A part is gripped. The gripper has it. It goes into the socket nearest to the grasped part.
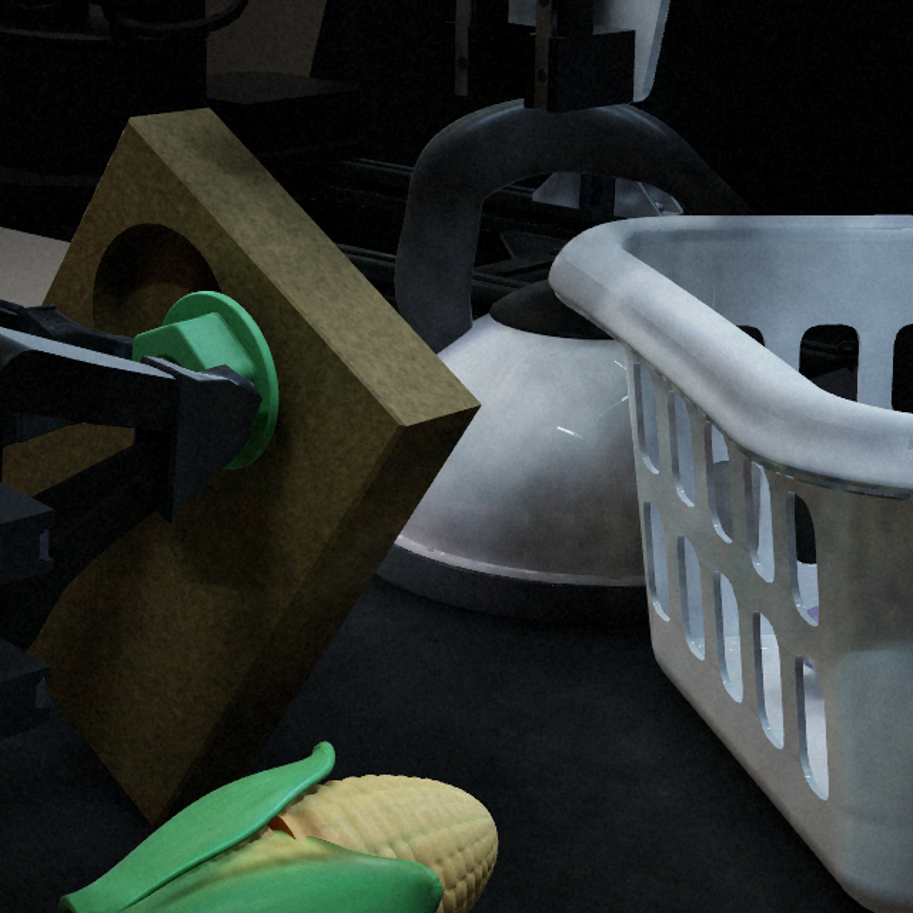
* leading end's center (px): (220,379)
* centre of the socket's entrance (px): (158,321)
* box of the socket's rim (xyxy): [92, 223, 228, 418]
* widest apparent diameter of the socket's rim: 198 px
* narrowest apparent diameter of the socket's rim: 132 px
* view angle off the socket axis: 48°
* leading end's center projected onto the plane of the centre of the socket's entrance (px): (237,375)
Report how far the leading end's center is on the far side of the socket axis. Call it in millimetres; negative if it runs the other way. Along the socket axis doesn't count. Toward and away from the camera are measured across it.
-18.5
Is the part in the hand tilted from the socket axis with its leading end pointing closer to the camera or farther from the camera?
closer
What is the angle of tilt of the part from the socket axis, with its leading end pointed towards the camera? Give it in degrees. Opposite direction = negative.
5
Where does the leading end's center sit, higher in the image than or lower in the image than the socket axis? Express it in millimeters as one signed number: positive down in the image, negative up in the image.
13.6
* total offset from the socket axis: 23.0 mm
